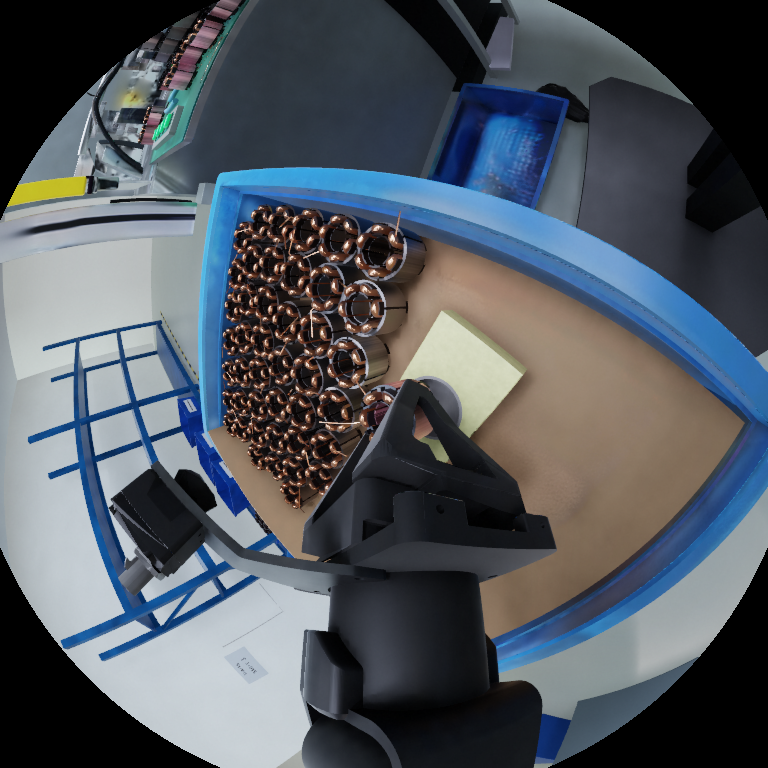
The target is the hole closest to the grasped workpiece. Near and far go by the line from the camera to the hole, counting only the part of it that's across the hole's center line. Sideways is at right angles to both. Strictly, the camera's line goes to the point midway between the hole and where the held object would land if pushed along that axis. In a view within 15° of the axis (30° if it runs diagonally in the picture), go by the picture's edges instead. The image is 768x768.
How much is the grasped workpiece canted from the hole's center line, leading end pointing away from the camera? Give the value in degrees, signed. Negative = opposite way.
-1

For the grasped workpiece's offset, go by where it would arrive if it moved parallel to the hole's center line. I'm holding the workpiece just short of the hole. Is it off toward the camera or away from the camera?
It's off away from the camera.

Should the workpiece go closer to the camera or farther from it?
Closer

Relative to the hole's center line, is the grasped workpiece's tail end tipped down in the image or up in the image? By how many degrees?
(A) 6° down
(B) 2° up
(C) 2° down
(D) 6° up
D

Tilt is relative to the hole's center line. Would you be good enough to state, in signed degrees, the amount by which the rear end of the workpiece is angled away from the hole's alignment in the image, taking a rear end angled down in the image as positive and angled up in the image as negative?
-6°

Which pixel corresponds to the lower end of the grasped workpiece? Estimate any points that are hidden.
(416, 407)

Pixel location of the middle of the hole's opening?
(430, 408)

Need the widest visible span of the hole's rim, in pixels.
61 px

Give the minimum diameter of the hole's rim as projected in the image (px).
51 px

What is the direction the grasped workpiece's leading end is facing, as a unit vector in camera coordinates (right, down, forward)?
[0.64, -0.15, 0.75]

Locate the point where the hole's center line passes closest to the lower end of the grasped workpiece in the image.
(425, 412)

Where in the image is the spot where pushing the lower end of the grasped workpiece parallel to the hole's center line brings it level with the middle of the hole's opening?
(421, 403)

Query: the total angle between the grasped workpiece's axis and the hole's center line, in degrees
6°
